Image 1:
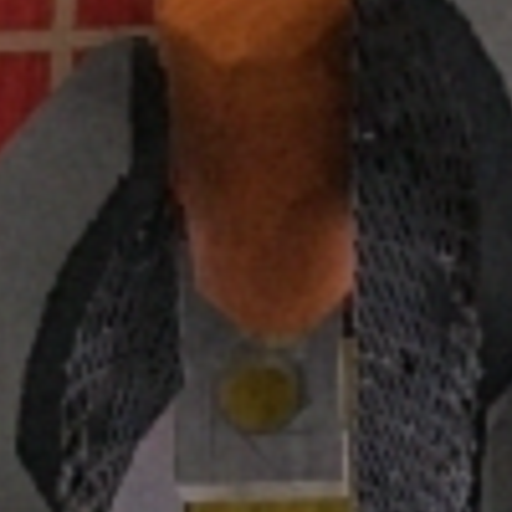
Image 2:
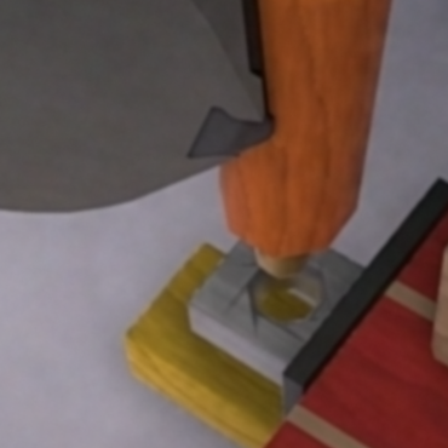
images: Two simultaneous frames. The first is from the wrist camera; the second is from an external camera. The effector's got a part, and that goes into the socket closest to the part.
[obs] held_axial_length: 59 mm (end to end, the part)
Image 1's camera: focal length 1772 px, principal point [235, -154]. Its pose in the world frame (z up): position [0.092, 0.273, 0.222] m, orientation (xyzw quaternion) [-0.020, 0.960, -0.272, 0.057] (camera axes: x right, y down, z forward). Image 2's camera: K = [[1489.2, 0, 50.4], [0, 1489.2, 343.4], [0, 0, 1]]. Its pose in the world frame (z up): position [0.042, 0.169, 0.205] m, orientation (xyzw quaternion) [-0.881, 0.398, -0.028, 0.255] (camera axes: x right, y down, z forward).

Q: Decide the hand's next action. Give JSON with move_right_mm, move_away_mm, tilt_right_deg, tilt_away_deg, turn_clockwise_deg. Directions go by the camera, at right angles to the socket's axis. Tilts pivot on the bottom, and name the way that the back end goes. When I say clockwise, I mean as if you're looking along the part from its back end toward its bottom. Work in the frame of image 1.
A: {"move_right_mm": -3.5, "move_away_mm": -1.0, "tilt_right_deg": -4, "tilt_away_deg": -5, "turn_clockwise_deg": 0}
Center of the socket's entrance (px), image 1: [258, 387]
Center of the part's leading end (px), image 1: [280, 330]
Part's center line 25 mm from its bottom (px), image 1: [271, 208]
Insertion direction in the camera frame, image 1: [0.10, 0.52, 0.85]
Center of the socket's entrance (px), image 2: [286, 290]
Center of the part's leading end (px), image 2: [282, 265]
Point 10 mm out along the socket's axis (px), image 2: [285, 246]
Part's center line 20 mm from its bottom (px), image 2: [288, 178]
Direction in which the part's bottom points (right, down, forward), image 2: [0.11, 0.38, 0.92]
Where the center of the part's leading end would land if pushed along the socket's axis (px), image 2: [284, 317]
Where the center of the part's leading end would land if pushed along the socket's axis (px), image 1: [290, 366]
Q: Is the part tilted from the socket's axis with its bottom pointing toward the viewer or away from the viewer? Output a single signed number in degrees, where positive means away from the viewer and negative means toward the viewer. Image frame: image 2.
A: 6
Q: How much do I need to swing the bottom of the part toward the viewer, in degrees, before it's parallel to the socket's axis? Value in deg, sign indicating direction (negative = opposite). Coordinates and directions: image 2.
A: 6
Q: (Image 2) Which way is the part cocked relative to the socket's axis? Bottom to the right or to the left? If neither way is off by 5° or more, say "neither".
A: neither
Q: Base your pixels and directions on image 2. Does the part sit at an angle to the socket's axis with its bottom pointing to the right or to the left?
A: Left
